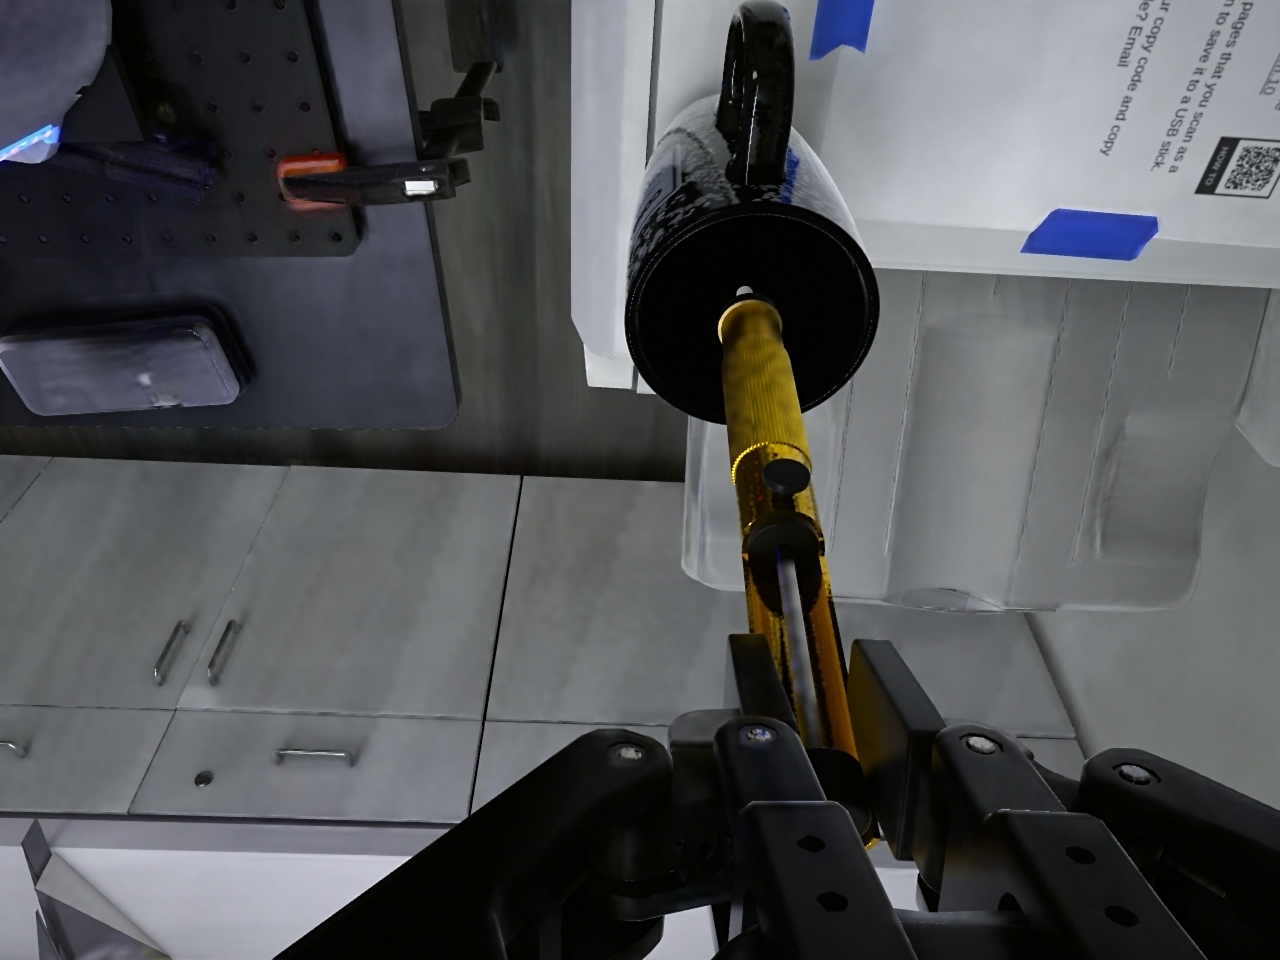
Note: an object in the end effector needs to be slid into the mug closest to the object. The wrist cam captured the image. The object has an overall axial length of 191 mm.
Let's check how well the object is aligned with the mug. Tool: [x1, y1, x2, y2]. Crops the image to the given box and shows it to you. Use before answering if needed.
[450, 40, 1040, 630]
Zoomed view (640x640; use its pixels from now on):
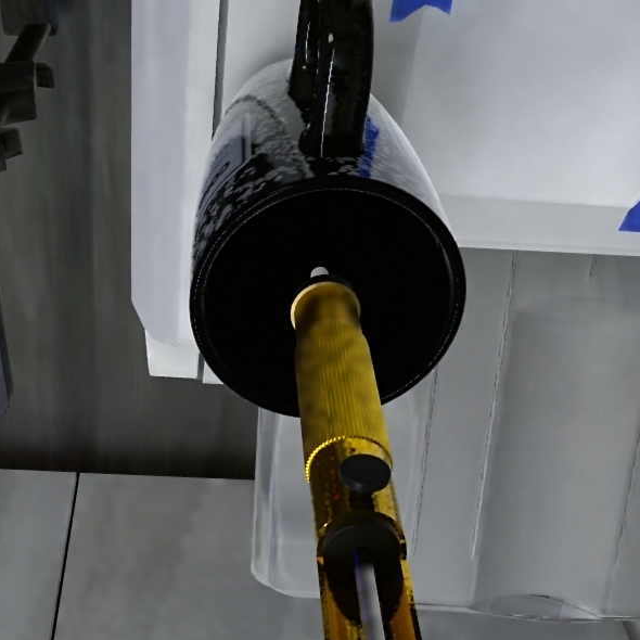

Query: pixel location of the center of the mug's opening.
(326, 310)

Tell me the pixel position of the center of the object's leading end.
(319, 274)

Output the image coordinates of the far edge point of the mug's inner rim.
(342, 411)

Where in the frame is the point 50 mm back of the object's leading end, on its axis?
(332, 362)

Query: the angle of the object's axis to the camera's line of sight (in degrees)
28°

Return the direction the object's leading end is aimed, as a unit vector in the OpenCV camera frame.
[0.02, -0.63, 0.78]

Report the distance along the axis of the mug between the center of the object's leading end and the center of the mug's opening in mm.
2 mm

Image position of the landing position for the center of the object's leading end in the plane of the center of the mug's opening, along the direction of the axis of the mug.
(319, 271)

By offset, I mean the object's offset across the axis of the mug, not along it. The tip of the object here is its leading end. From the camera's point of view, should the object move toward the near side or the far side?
Toward the far side.

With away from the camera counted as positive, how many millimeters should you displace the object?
14 mm

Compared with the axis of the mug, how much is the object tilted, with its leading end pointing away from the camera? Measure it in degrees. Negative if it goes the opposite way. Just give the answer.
1

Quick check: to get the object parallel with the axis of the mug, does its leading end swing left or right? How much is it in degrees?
0°
